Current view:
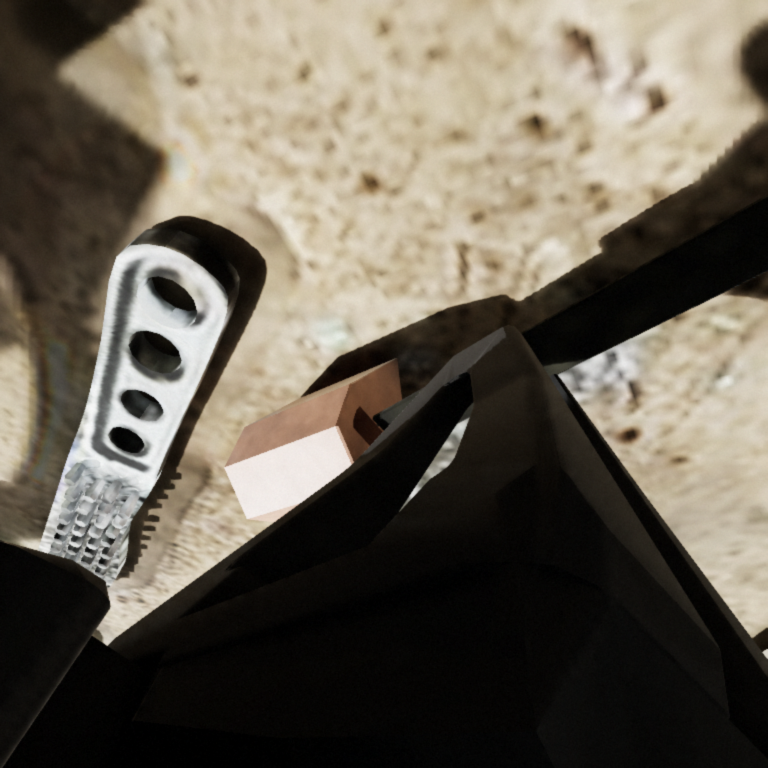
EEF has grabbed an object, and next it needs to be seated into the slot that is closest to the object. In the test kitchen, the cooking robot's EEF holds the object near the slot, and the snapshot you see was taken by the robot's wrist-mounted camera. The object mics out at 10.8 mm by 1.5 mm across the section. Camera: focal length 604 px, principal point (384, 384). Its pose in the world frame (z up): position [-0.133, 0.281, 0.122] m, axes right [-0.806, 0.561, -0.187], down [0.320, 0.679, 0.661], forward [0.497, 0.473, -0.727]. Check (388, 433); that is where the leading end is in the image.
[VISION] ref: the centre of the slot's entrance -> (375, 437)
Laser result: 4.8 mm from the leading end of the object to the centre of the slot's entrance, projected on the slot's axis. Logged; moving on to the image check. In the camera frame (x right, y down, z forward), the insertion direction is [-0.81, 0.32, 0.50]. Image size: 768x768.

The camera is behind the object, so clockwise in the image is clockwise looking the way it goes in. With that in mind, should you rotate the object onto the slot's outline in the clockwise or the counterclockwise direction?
Rotate it in the counterclockwise direction.

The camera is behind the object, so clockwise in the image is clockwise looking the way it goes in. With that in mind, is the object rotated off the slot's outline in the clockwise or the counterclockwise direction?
It's rotated off in the clockwise direction.

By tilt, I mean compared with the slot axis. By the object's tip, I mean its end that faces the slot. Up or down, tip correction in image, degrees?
Up 7°

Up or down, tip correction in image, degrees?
Up 7°

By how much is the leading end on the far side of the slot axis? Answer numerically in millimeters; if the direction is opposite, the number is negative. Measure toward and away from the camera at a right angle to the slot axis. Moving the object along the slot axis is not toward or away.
-2

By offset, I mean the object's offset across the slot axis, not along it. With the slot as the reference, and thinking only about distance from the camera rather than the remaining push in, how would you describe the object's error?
Closer to the camera than the target

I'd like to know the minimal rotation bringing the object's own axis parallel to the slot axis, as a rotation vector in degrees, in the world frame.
[0, -1, -10]

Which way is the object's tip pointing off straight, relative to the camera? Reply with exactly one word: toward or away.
away

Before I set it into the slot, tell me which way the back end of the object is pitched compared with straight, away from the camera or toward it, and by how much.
Toward the camera by 7°

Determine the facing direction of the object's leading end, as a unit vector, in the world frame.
[0.99, 0.17, -0.02]

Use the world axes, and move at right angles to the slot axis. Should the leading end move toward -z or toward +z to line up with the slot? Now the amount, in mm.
-z, 2 mm

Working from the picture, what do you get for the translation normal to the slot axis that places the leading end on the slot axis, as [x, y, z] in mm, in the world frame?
[0.0, 1.3, -1.6]
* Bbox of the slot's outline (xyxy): [351, 404, 397, 470]
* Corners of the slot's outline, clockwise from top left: (358, 404), (397, 448), (392, 470), (351, 425)
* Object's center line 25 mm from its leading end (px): (476, 387)
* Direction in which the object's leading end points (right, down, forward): [-0.70, 0.42, 0.58]
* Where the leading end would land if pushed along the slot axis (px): (370, 439)
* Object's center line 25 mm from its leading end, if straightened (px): (488, 399)
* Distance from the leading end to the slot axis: 2 mm
